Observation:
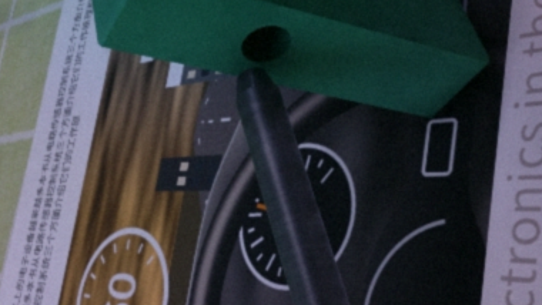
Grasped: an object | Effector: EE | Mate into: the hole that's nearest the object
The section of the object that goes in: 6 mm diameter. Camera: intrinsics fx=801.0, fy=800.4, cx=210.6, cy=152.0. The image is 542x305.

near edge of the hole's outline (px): (261, 27)
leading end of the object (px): (251, 77)
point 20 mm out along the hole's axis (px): (304, 167)
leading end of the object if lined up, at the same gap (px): (270, 58)
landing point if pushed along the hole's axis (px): (247, 63)
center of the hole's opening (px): (266, 44)
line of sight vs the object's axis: 55 degrees
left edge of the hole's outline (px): (241, 52)

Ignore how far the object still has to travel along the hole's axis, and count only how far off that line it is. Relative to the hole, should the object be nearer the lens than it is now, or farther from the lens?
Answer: Nearer

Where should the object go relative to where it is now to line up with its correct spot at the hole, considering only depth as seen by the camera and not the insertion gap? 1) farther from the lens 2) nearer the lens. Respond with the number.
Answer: 2
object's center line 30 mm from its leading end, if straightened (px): (308, 278)

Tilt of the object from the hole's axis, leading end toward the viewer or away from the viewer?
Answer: toward

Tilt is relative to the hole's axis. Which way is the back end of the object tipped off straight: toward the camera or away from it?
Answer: The back end is tipped away from the camera.
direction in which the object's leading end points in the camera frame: [-0.21, -0.83, 0.51]
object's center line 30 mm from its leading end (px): (315, 284)
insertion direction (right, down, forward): [-0.18, -0.80, 0.57]
